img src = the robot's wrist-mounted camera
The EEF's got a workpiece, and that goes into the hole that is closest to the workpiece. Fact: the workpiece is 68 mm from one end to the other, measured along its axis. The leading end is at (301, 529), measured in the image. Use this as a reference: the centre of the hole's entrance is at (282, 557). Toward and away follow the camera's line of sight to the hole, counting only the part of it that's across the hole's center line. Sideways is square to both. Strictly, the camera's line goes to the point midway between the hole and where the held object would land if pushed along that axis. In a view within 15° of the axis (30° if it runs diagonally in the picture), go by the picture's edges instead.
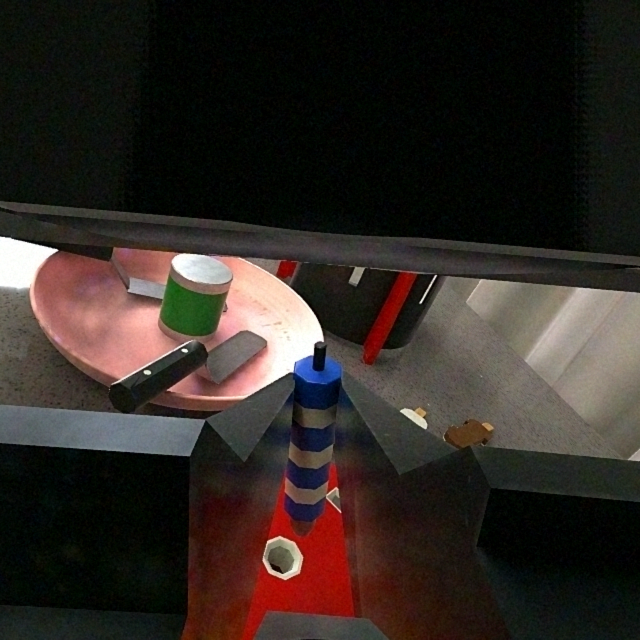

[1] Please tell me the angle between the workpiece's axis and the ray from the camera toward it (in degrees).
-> 36 degrees

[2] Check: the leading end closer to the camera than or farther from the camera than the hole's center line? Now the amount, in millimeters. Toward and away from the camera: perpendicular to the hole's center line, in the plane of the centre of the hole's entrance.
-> Closer, 2 mm

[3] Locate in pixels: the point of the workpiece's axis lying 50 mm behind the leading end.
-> (314, 403)

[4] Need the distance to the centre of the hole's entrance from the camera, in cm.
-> 17.3 cm

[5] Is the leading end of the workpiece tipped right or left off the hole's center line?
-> Right

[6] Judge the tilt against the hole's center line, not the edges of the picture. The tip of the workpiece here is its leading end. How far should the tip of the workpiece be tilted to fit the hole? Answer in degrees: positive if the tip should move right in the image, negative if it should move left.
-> -15°

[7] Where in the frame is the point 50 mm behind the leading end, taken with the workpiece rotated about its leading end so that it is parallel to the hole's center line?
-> (366, 414)

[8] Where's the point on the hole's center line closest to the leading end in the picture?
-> (302, 521)

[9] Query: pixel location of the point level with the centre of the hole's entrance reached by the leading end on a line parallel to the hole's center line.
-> (281, 564)

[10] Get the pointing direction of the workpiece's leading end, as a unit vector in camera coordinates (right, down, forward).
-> [-0.09, 0.87, 0.48]
